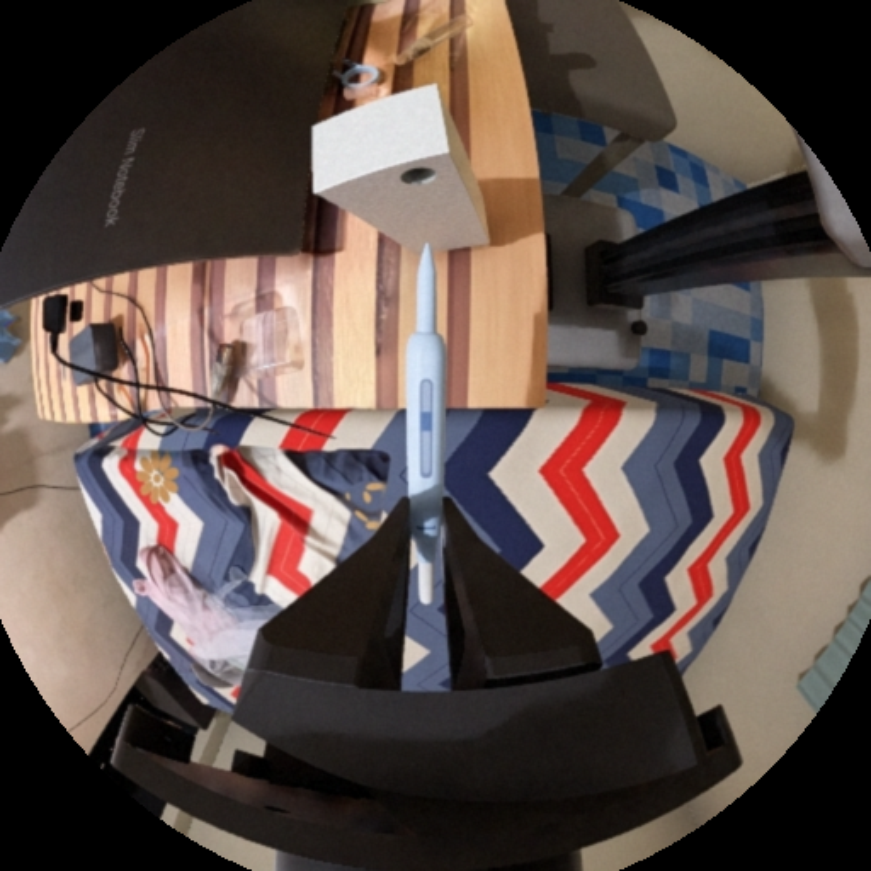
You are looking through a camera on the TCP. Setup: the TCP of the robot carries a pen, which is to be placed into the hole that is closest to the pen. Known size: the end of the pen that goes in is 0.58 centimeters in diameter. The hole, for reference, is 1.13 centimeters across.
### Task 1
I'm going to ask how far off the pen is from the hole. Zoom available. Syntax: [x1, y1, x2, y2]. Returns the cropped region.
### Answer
[310, 80, 560, 330]
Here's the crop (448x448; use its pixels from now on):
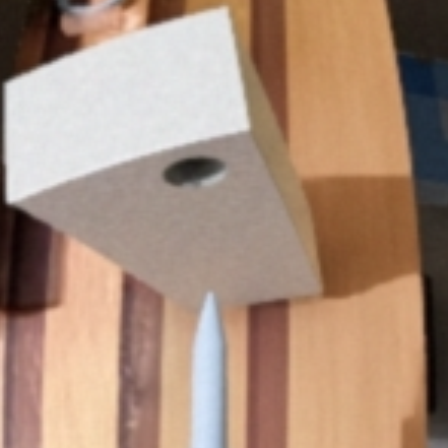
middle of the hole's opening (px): [195, 172]
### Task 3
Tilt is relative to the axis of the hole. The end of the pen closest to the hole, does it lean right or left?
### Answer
It leans right.
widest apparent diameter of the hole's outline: 66 px
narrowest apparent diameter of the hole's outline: 30 px
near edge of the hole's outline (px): [193, 157]
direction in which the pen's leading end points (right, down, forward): [0.01, -0.94, -0.34]
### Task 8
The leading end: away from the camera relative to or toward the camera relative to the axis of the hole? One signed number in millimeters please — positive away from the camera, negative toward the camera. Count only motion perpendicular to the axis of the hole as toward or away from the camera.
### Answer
0
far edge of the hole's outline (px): [197, 187]
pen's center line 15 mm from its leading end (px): [210, 380]
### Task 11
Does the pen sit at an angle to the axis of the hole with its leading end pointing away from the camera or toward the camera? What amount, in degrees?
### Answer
toward, 4°
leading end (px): [211, 292]
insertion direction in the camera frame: [-0.11, -0.96, -0.27]
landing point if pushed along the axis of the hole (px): [195, 172]
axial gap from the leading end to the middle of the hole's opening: 24 mm
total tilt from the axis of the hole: 8°
